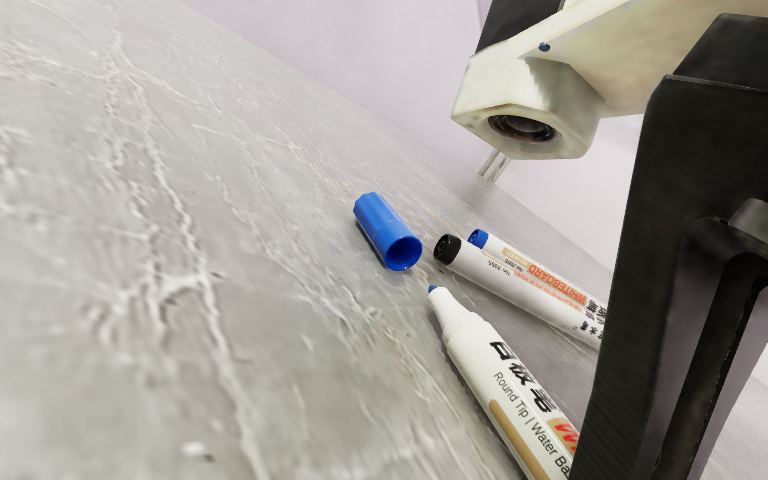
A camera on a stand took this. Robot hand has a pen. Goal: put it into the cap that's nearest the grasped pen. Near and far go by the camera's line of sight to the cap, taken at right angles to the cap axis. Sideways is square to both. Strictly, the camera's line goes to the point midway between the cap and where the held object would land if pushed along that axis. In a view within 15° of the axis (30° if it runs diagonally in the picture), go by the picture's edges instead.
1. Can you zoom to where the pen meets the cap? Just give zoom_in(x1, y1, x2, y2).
zoom_in(360, 190, 520, 350)
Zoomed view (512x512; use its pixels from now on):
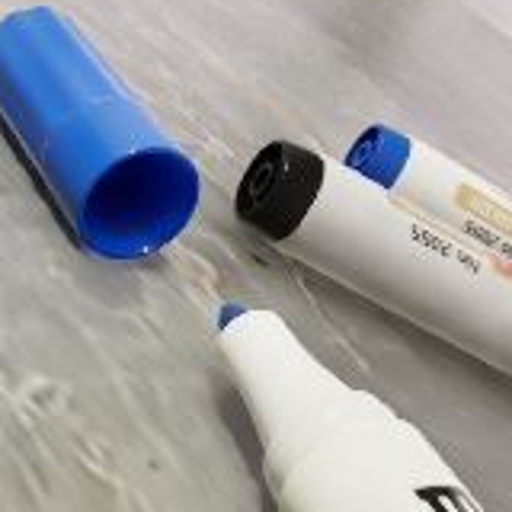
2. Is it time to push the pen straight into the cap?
Yes. It's lined up and straight, so push it straight in.
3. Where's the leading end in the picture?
[225, 306]
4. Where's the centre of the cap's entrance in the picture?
[139, 205]
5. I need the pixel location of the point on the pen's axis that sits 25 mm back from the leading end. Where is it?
[359, 491]
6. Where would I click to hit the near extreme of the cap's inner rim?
[113, 169]
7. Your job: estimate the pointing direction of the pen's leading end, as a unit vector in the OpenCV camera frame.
[-0.35, -0.52, 0.78]
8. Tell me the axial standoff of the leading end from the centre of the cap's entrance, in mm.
16.9 mm
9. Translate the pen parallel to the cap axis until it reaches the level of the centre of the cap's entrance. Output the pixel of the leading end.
[152, 209]
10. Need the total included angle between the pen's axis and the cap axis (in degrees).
1°
